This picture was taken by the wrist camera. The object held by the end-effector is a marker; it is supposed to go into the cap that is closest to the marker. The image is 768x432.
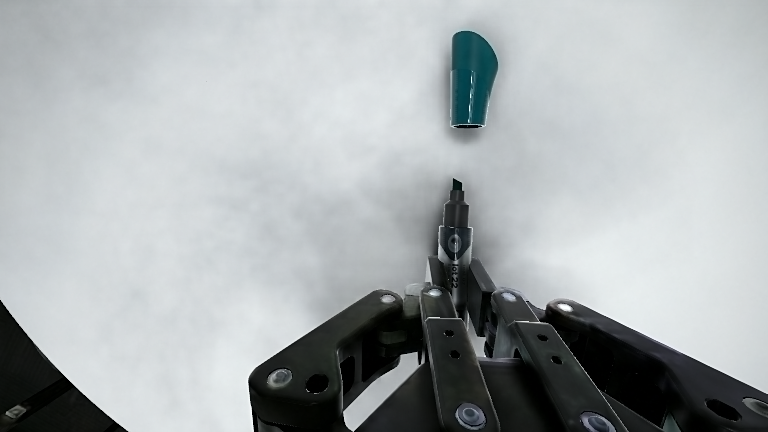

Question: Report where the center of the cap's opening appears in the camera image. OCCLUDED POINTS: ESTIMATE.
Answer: (467, 126)
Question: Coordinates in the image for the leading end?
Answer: (456, 178)
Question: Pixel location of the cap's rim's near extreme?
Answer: (468, 124)
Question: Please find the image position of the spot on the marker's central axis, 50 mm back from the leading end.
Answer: (452, 277)
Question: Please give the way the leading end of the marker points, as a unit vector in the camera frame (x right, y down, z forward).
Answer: [0.04, -1.00, -0.02]
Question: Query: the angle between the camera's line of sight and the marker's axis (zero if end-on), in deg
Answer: 84°
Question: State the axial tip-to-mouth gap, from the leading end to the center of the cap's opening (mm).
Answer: 25.1 mm
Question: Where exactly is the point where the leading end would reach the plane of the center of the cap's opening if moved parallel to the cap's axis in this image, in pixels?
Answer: (459, 126)
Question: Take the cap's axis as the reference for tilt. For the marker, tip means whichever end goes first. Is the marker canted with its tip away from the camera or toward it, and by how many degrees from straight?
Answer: Tip away from the camera, 8°
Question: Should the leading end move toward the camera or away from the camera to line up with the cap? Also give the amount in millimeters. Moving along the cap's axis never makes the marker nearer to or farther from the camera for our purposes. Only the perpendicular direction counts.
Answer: Unclear from this view: somewhere between 14.0 mm toward and 3.0 mm away. I'd look again from closer, or from another side.
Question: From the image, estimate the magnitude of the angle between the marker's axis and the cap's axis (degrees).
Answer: 8°
